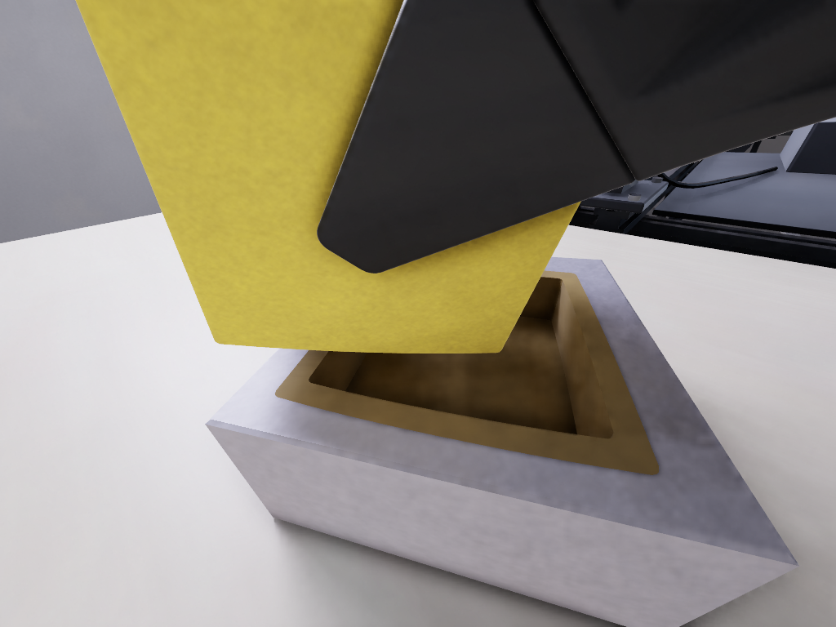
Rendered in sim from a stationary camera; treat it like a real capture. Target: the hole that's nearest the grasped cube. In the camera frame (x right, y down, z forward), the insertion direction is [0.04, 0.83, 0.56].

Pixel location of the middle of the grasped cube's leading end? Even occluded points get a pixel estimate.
[372, 272]
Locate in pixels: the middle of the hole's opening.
[461, 319]
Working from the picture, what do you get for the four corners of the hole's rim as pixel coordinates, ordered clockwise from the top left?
[392, 265], [563, 277], [620, 444], [301, 385]
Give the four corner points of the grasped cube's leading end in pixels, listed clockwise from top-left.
[284, 215], [452, 233], [504, 358], [208, 351]
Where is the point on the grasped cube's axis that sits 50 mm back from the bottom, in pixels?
[389, 37]
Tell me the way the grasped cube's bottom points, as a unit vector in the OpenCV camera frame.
[-0.16, 0.74, 0.65]
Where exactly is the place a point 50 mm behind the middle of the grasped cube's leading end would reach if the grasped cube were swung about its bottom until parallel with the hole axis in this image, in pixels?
[338, 37]
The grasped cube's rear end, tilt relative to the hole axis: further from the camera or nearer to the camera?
nearer
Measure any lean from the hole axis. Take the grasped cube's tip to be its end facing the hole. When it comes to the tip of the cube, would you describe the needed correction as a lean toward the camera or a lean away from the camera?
Toward
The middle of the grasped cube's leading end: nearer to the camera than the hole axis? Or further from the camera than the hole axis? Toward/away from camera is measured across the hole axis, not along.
further
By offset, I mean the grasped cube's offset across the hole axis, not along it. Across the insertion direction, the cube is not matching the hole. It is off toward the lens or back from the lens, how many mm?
Back from the lens, 10 mm.
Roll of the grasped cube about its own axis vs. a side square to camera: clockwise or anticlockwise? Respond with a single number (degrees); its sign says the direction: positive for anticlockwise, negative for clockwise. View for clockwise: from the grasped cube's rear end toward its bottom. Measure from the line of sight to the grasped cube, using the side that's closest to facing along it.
+1.7
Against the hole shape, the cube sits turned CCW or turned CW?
CCW
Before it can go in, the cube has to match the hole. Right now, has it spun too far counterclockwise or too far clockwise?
counterclockwise
